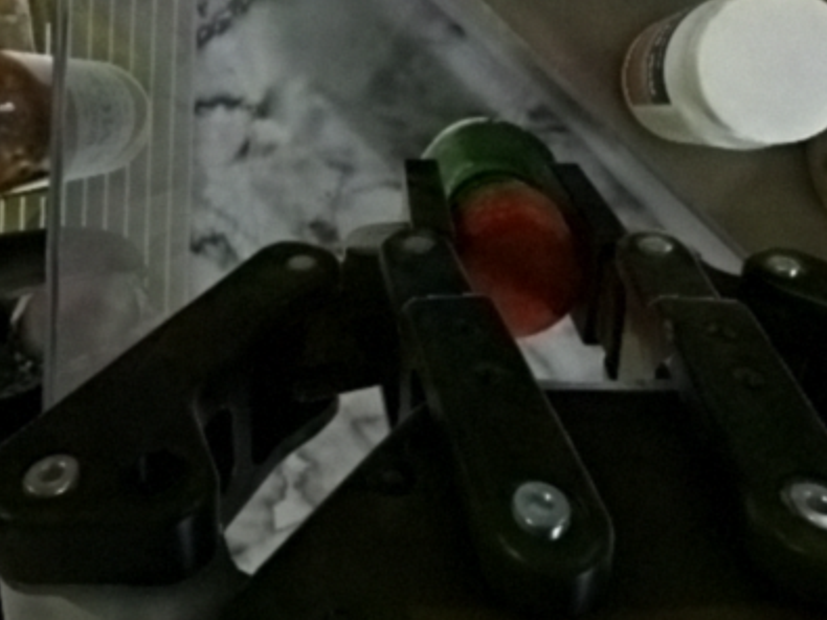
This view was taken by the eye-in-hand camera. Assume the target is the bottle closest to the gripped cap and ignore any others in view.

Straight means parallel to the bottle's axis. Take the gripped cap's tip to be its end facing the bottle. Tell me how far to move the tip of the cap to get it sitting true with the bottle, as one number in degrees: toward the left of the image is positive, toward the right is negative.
-8°
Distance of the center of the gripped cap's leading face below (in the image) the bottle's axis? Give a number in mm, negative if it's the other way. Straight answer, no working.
0.0
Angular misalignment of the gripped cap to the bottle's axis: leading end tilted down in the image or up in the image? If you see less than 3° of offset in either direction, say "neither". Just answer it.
Up
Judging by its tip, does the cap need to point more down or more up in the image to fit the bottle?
down
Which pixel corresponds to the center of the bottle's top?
x=500, y=234
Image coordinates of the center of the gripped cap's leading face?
x=500, y=240
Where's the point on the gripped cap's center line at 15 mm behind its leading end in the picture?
x=516, y=280
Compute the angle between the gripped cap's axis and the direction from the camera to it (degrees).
31°
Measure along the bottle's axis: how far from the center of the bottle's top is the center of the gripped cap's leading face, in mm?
Hard to tell from nearly end-on: roughly 0 to 10 mm. A look from the side would help.
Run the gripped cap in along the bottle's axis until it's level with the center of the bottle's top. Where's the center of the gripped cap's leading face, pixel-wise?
x=499, y=234
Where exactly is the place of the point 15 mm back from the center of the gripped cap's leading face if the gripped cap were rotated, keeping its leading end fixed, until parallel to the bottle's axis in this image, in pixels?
x=505, y=253
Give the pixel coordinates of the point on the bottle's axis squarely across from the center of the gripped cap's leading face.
x=502, y=240
